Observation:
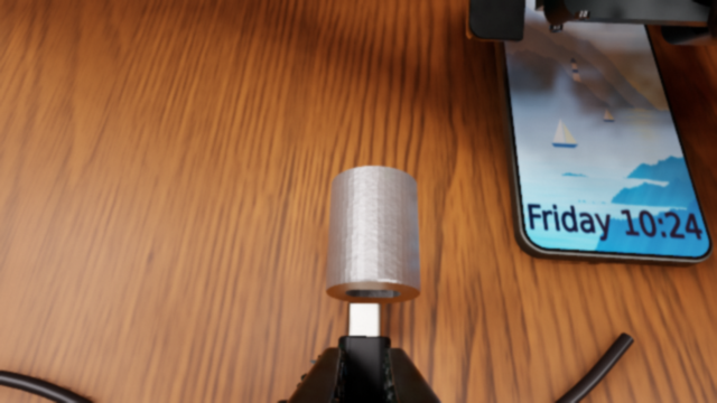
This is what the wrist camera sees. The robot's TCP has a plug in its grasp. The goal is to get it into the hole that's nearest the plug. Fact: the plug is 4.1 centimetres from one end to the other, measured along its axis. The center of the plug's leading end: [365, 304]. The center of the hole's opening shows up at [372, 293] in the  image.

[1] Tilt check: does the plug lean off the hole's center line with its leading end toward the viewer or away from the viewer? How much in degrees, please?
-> Toward, 2°
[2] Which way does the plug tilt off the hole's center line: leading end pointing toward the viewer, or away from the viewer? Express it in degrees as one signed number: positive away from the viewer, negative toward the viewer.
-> -2
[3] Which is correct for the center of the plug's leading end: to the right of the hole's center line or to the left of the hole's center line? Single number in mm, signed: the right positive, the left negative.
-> -2
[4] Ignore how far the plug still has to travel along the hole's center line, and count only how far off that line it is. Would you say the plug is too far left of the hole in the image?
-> Yes
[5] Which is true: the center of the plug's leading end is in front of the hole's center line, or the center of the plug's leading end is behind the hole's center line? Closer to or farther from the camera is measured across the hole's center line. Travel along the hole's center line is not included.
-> Behind
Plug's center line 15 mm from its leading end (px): [364, 372]
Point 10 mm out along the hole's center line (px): [372, 338]
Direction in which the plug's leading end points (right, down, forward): [0.02, -0.92, 0.40]
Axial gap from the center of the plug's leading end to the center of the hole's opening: 2 mm
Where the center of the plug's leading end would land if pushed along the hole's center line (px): [365, 296]
